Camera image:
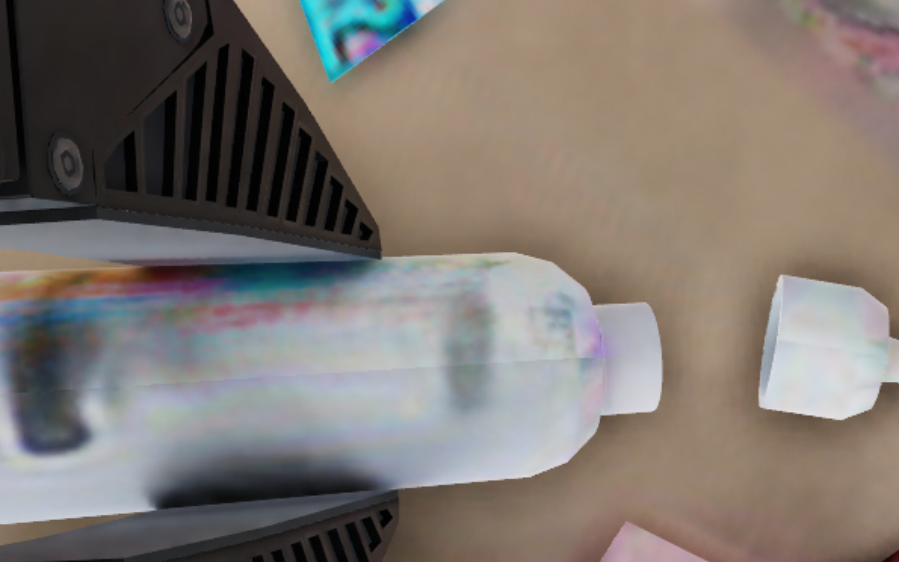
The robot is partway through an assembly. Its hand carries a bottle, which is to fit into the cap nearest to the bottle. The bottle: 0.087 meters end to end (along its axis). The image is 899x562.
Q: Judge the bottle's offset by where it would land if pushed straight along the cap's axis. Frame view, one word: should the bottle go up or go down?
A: up
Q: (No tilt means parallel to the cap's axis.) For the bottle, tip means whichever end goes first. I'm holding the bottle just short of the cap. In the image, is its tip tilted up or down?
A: Up
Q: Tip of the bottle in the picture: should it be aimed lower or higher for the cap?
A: lower
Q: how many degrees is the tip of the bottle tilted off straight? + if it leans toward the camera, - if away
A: -13°
